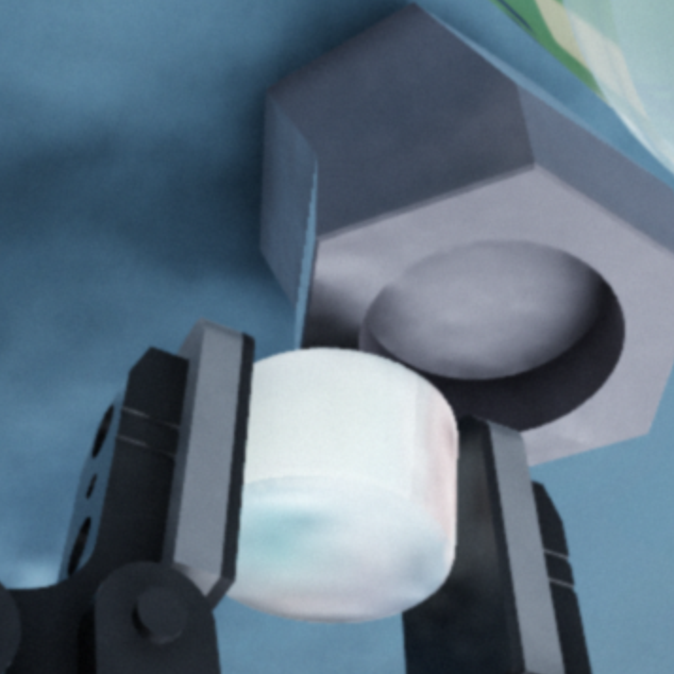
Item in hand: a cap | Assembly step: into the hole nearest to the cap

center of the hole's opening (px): [490, 343]

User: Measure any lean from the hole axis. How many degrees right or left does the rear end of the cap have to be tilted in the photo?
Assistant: 4° right.

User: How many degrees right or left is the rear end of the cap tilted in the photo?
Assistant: 4° left.
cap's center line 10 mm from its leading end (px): [328, 489]
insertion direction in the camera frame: [0.03, -0.55, 0.83]

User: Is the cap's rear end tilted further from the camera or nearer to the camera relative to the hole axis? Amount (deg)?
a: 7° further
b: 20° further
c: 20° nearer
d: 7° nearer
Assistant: a
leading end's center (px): [333, 423]
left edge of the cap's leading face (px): [212, 423]

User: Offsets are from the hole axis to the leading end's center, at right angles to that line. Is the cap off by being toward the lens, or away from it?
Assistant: Away from the lens, 0.9 mm.

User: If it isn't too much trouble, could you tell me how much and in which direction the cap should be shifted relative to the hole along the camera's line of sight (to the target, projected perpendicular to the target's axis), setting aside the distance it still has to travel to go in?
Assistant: 0.9 mm toward the camera
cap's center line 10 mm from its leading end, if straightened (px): [332, 483]
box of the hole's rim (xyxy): [359, 239, 625, 436]
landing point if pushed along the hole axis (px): [333, 357]
